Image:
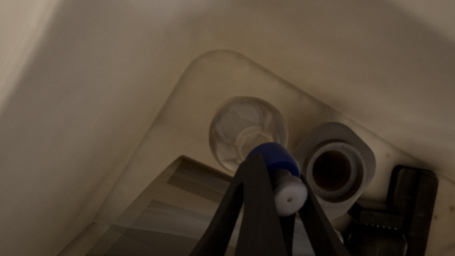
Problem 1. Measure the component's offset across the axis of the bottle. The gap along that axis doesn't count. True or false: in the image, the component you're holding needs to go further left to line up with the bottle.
True
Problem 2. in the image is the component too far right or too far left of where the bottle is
too far right
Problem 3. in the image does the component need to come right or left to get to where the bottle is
left
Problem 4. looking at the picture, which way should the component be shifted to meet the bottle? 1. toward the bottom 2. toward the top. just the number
2
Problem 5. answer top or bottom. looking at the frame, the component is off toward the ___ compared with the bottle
bottom
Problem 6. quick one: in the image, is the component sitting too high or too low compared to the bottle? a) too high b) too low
b
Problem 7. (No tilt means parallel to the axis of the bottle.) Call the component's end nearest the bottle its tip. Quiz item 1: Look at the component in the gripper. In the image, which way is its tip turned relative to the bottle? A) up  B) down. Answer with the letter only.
A
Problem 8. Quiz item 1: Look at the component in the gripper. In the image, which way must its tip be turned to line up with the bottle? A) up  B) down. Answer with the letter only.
B
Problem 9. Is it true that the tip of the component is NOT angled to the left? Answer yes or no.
no
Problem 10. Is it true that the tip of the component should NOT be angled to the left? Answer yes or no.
yes
